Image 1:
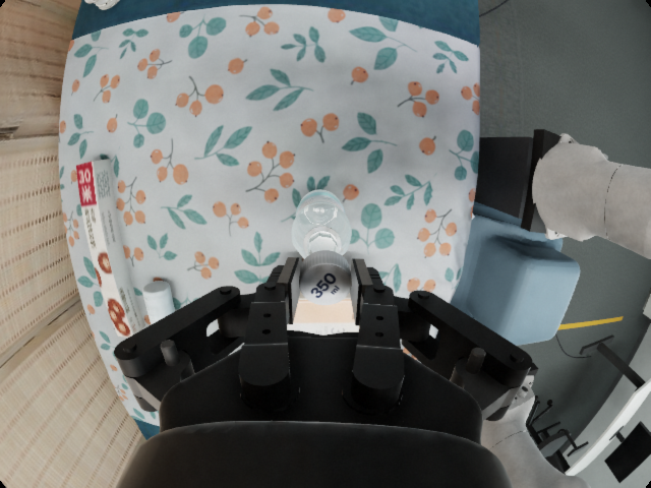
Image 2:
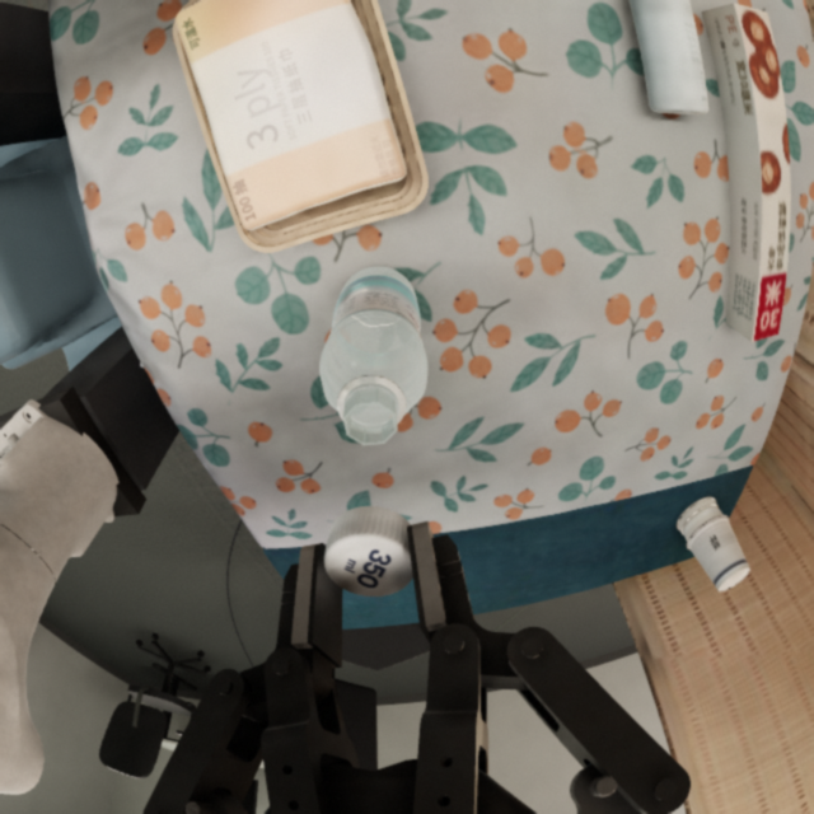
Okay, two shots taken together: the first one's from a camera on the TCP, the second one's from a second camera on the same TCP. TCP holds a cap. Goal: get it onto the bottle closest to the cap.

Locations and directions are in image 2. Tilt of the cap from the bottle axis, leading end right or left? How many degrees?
right, 4°
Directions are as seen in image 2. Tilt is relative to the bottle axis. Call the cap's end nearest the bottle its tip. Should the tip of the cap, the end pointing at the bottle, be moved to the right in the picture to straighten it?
No
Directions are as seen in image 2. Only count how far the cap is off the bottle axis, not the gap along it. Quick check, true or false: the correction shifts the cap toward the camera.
True
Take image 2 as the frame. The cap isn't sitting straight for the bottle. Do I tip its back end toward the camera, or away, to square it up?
Away
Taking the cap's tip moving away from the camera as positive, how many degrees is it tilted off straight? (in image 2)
10°
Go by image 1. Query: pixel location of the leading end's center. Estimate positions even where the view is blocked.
(324, 271)
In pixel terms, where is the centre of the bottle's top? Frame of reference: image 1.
(322, 250)
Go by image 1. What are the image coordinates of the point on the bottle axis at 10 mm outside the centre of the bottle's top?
(323, 255)
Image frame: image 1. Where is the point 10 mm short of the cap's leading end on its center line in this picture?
(325, 281)
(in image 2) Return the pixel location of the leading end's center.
(372, 539)
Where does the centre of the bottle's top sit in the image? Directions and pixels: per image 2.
(370, 424)
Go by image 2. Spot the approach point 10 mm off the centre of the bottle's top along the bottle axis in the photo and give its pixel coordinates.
(369, 438)
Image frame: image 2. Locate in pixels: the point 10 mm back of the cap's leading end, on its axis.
(370, 559)
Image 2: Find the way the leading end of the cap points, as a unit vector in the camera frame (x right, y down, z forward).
[0.01, -0.41, 0.91]
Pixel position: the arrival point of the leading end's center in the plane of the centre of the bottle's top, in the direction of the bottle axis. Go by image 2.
(375, 437)
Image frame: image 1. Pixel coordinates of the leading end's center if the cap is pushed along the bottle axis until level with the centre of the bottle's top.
(322, 241)
